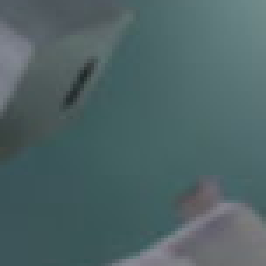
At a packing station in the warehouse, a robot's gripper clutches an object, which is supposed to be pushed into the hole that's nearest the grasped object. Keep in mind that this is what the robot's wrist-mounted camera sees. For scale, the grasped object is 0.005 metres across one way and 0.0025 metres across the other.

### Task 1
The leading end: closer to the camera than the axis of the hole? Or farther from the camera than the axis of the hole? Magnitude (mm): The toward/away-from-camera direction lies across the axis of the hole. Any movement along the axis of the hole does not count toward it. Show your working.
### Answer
Leading end at (193, 188), hole at (79, 83)
Gap along the axis ≈ 13.8 mm
Pushed straight in, it lands at (73, 104)
Its miss has a component of 6.7 px farther from the camera
Scale that way ≈ 2.44 px/mm
Offset = 6.7 / 2.44 = 2.7 mm
Final answer: 2.7 mm farther
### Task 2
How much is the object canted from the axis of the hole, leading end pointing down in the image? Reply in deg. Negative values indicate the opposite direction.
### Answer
-22
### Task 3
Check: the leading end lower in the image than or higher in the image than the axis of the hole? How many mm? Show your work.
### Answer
Leading end at (193, 188), hole at (79, 83)
Gap along the axis ≈ 13.8 mm
Pushed straight in, it lands at (73, 104)
Its miss has a component of 20.9 px down in the image
Scale that way ≈ 10.88 px/mm
Offset = 20.9 / 10.88 = 1.9 mm
Final answer: 1.9 mm lower
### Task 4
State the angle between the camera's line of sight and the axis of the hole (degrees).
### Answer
77
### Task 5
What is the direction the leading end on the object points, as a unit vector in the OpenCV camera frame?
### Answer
[-0.53, -0.80, 0.27]
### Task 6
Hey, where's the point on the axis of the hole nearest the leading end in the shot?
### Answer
(203, 169)
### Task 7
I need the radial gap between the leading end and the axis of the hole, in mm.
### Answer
3.3
